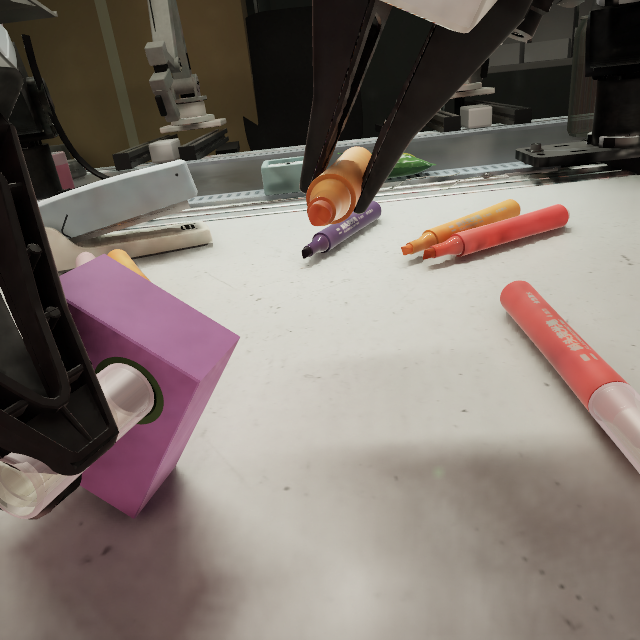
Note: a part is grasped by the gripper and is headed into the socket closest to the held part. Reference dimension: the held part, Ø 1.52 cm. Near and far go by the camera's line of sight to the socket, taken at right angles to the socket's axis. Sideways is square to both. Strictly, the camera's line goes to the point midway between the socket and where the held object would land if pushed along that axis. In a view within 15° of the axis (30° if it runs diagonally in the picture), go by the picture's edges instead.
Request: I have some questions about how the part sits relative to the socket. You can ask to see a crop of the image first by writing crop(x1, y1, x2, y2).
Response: crop(0, 260, 290, 550)
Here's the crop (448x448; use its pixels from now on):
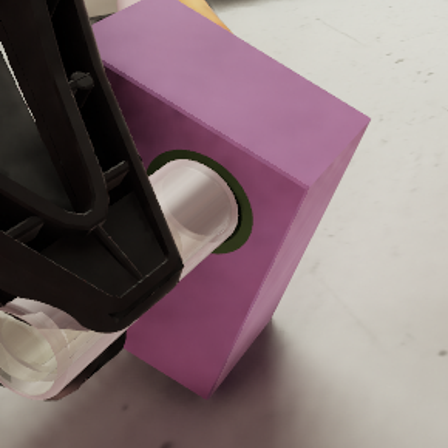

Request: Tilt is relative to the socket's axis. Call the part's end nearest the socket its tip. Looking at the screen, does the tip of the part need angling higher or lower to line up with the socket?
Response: Higher

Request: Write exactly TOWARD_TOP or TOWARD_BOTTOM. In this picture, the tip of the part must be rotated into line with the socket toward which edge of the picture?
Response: TOWARD_TOP

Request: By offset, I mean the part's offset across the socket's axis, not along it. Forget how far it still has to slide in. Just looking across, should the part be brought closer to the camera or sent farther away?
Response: farther away

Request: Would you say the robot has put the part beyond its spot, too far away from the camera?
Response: No

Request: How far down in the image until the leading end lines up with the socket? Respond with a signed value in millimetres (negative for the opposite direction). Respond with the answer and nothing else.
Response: 0.4

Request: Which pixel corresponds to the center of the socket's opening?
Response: (198, 203)

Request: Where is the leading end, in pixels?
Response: (196, 201)

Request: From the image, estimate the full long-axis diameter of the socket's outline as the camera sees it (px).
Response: 99 px

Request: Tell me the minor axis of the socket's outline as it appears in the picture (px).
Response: 68 px

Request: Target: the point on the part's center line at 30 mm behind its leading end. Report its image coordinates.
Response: (54, 318)

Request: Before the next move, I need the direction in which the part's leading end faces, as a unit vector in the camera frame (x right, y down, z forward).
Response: [0.29, -0.38, 0.87]

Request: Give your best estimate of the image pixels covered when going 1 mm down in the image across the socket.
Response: 6.1

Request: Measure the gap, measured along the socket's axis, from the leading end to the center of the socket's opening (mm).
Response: 3.5 mm

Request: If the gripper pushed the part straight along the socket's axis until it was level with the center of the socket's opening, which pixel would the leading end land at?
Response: (209, 189)

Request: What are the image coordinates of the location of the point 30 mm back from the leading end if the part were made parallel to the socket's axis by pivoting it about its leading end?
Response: (60, 326)

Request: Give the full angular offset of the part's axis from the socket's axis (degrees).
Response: 3 degrees
